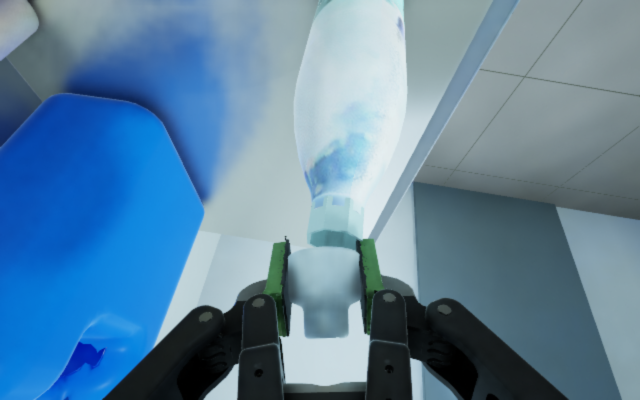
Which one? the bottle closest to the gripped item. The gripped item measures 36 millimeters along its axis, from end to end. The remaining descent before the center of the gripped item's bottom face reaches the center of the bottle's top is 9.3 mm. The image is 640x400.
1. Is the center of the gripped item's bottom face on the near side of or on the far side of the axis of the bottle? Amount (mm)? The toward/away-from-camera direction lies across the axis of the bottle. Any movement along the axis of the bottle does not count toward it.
near side, 3.1 mm

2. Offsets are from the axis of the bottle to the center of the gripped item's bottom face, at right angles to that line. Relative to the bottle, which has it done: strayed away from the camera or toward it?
toward

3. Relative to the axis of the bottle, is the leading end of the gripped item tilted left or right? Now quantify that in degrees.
left, 8.9°

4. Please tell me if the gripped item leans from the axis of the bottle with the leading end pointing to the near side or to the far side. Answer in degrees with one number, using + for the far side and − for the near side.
-8.0

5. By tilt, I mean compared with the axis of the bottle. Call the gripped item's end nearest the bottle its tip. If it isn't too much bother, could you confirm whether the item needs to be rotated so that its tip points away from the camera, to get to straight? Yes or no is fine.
Yes

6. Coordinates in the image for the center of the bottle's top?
(333, 242)

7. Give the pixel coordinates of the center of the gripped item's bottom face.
(323, 255)

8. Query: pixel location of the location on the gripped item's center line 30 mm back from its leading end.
(326, 323)

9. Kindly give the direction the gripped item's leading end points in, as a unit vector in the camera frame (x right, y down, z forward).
[-0.03, -0.91, 0.42]

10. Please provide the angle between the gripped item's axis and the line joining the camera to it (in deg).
75.2°

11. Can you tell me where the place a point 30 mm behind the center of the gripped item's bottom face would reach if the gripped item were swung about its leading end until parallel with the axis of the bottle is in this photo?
(315, 321)

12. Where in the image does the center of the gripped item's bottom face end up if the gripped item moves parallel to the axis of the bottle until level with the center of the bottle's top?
(326, 238)
